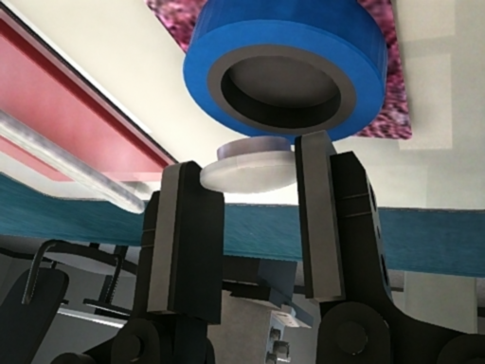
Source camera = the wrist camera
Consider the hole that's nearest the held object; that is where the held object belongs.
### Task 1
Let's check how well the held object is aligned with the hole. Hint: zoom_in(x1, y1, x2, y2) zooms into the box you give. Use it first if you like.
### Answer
zoom_in(100, 0, 360, 260)
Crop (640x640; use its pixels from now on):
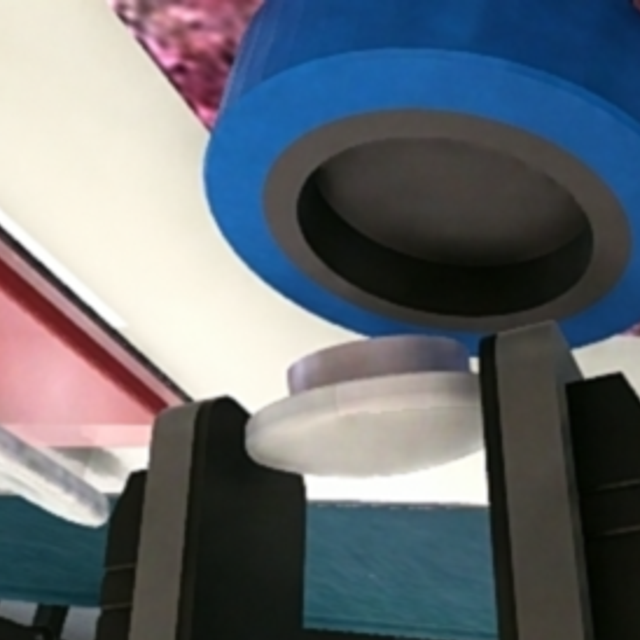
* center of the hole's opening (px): (442, 237)
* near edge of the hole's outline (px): (464, 141)
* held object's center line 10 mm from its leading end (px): (389, 457)
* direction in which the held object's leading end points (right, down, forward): [-0.12, -0.97, 0.20]
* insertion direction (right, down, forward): [0.20, -0.90, 0.38]
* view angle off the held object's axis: 74°
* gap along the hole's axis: 11.3 mm
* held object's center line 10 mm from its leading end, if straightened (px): (359, 450)
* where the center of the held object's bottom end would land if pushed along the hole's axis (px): (396, 273)

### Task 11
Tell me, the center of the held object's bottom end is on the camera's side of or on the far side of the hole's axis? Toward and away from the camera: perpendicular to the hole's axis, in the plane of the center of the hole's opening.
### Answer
far side

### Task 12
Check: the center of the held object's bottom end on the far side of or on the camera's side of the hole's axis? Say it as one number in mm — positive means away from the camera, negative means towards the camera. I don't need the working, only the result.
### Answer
8.3

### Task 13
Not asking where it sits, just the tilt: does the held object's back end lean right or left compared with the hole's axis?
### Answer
right

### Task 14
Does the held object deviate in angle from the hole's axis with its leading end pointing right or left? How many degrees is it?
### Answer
left, 18°

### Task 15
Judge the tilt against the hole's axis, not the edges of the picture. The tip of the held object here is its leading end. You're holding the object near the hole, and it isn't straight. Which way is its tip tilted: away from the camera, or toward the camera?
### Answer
toward

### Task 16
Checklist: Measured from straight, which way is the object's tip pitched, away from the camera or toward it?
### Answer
The tip is pitched 11° toward the camera.
